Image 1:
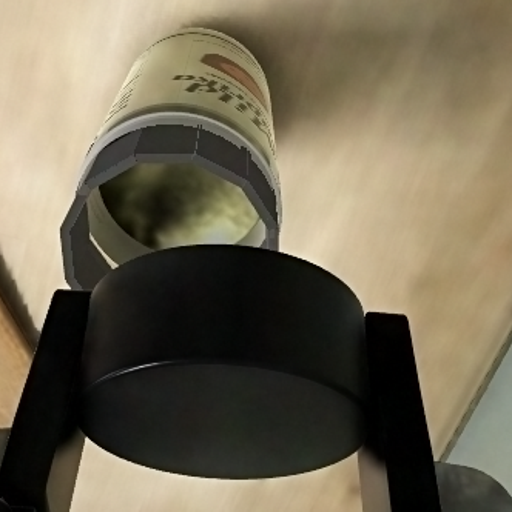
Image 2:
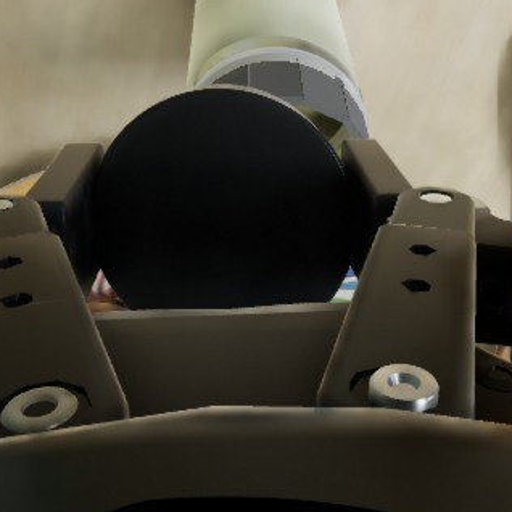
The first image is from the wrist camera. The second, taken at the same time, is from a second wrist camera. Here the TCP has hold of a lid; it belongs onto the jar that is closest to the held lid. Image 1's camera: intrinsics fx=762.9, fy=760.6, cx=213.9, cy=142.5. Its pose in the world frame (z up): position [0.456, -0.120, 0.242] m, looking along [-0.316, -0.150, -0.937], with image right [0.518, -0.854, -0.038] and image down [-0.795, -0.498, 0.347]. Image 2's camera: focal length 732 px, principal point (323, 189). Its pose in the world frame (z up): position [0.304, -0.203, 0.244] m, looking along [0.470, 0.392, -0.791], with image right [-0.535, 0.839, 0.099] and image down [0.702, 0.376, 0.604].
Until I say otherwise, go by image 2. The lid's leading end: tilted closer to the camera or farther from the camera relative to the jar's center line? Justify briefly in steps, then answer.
If it were straight, the lid would be seen about 38° from end-on
It's seen about 11° from end-on
Its tail end leans 38 - 11 = 27° closer to the camera, so its leading end points farther from the camera
So: Farther
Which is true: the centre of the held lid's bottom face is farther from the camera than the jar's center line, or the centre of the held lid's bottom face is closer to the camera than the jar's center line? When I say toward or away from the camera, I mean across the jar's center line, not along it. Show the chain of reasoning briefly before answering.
Image 2: leading end at (228, 204), jar at (280, 178)
Image 1: leading end at (226, 320), jar at (169, 254)
Let g be the gap along the axis, d the offset away from image 2's camera, and s the offset to the right in image 2
s ≈ -11.6 mm
In image 2 it looks 4.3 mm out along the axis: 0.59 g + 0.8 d + 0.05 s = 4.3
In image 1 it looks 9.8 mm out along the axis: 0.49 g - 0.86 d + 0.16 s = 9.8
Solving: g = 15.0 mm, d = -5.0 mm
So: Closer
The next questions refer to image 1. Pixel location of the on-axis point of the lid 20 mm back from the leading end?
(222, 430)
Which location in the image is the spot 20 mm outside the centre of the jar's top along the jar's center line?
(158, 310)
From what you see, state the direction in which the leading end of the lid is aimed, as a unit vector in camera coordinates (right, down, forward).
[0.04, -0.74, 0.67]
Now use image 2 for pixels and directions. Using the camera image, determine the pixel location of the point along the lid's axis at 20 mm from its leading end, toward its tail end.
(225, 225)
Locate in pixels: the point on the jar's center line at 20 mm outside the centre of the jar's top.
(285, 235)
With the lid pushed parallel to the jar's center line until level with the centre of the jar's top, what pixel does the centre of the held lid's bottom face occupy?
(228, 162)
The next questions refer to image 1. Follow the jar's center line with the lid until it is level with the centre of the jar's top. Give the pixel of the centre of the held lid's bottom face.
(228, 278)
